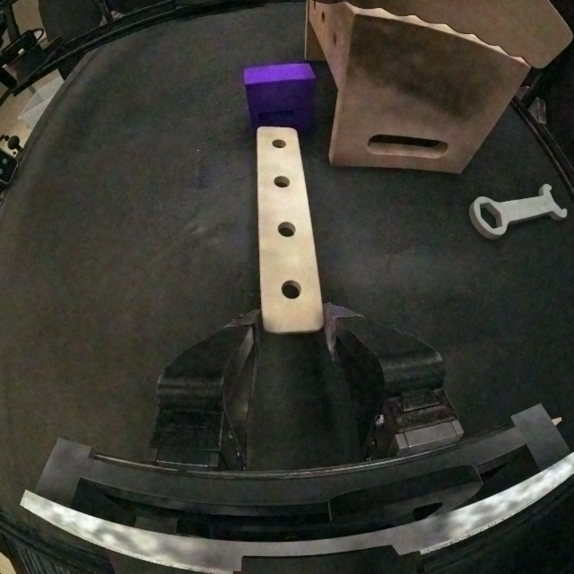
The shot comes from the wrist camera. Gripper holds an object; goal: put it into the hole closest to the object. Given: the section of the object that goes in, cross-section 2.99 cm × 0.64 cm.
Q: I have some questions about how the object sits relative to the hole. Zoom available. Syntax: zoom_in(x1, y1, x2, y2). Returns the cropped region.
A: zoom_in(170, 80, 340, 250)
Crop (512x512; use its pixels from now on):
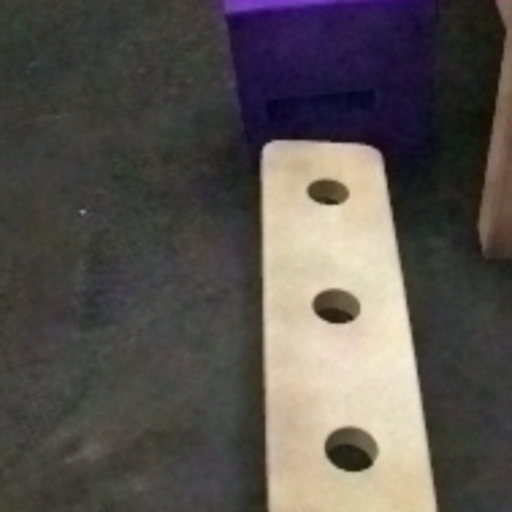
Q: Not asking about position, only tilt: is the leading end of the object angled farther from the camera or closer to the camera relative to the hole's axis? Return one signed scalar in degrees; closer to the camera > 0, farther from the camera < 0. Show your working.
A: Leading end at (319, 149)
50 mm back along its center line: (331, 285)
If it were straight, that would be at (346, 291)
The difference has a component of 8.5 px closer to the camera
At about 2.9 px/mm, that's 8.5 / 2.9 = 2.9 mm
Its back end leans asin(2.9 / 50) = 3° that way, so its leading end points farther from the camera
So: -3
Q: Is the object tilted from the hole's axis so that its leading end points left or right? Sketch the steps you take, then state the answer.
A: Leading end at (319, 149)
50 mm back along its center line: (331, 285)
If it were straight, that would be at (346, 291)
The difference has a component of 13.3 px left
At about 4.63 px/mm, that's 13.3 / 4.63 = 2.9 mm
Its back end leans asin(2.9 / 50) = 3° that way, so its leading end points right
So: right
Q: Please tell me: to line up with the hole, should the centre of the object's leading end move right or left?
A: right
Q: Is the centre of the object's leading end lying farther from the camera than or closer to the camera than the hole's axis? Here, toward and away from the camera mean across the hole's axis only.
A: closer
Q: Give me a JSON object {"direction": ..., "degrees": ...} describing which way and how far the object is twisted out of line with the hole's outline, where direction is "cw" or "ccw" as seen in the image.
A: {"direction": "cw", "degrees": 8}
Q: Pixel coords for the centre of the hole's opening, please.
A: (323, 105)
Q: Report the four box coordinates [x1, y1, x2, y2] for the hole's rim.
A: [265, 89, 379, 121]
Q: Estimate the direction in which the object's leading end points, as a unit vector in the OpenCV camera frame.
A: [-0.07, -0.93, 0.35]
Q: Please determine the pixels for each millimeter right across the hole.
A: 3.7
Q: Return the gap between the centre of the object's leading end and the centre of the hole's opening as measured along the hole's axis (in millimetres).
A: 23.2 mm
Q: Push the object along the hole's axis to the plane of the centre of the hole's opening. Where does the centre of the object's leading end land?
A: (309, 98)
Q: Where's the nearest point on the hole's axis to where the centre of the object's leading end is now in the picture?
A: (333, 156)
